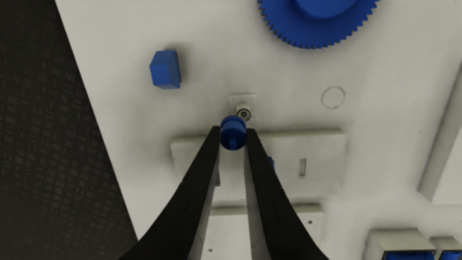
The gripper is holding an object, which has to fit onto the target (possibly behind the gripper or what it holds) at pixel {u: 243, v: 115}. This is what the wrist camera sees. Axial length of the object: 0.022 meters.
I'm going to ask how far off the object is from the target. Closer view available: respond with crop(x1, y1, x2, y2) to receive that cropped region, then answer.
crop(180, 70, 280, 170)
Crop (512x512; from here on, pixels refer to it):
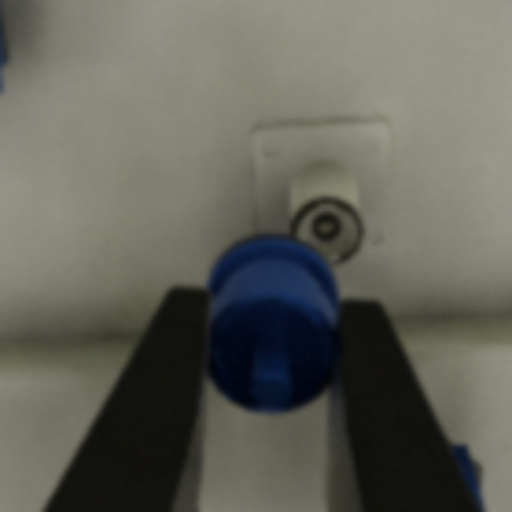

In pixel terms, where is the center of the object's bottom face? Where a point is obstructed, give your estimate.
(272,292)

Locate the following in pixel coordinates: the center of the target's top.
(327,233)

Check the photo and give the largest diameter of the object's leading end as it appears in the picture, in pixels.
132 px

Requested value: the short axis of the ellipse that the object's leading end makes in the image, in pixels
121 px

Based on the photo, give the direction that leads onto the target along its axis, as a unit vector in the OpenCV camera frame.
[0.03, -0.41, 0.91]

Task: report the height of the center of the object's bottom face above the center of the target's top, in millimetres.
6.8 mm

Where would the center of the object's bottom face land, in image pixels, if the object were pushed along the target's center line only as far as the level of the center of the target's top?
(273,269)

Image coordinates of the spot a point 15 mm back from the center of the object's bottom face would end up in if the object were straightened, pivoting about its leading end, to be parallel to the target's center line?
(269,353)

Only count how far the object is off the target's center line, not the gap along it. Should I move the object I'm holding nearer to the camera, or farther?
I should move it nearer.

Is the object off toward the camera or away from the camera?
away from the camera

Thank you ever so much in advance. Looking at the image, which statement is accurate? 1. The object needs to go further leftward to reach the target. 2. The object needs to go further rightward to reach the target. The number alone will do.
2

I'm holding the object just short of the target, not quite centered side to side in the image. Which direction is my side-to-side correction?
Rightward.

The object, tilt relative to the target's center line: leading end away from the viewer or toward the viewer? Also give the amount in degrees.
Toward, 1 deg
